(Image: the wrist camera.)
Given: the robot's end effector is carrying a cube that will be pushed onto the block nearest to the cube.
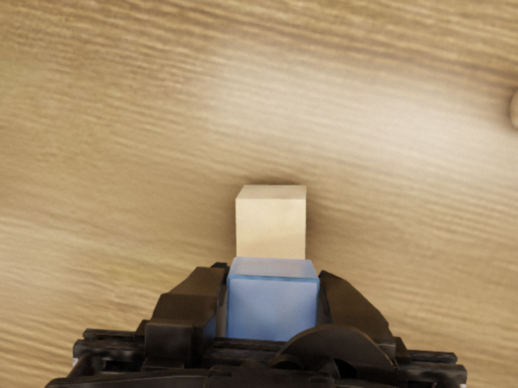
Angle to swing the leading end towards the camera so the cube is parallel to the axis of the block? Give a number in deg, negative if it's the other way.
10

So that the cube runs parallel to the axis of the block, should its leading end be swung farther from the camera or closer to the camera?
Closer

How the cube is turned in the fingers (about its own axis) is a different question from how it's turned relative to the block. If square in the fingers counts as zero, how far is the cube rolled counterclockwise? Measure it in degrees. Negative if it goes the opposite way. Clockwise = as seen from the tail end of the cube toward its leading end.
1

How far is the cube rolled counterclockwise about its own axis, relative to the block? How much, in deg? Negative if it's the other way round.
-2

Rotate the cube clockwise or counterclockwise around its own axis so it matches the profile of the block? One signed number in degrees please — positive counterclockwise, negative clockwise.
2

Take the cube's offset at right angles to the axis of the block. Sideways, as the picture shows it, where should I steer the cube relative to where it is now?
Further left

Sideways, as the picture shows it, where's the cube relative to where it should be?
Too far right

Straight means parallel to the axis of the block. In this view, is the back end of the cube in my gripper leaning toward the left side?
No

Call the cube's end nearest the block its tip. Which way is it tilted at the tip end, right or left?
left

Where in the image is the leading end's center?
(270, 296)

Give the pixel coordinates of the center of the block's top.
(270, 268)

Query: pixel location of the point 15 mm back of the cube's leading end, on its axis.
(271, 309)

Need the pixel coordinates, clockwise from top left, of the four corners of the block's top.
(235, 198), (306, 199), (304, 334), (237, 331)

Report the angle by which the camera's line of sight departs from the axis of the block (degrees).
22

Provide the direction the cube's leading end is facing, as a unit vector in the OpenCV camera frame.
[0.02, -0.07, 1.00]

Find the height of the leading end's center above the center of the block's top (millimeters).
27.3
